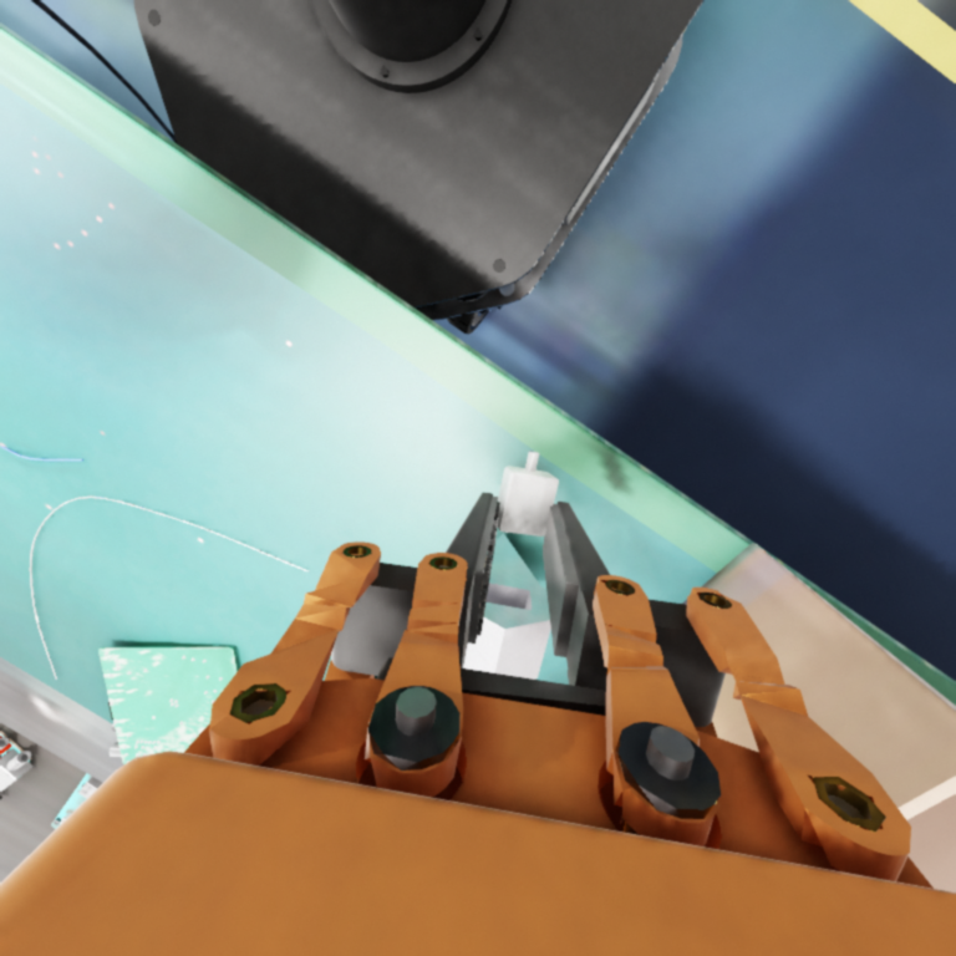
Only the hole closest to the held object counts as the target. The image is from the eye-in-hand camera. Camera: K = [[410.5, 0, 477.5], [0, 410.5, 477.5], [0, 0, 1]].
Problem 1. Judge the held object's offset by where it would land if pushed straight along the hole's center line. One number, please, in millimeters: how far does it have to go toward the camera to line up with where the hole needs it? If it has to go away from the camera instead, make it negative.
+3 mm

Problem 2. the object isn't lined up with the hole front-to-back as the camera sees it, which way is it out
back, away from the camera

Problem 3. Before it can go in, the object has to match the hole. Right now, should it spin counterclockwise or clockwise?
clockwise

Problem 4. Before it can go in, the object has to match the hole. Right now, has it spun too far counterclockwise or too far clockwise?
counterclockwise

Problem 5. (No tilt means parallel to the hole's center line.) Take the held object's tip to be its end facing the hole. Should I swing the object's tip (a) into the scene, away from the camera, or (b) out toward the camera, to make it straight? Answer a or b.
a

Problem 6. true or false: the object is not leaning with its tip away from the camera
true

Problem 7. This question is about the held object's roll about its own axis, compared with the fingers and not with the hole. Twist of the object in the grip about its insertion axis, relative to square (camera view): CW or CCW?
CCW

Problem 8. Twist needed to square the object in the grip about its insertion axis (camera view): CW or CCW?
CW

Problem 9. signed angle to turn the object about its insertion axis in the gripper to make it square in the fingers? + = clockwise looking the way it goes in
+16°
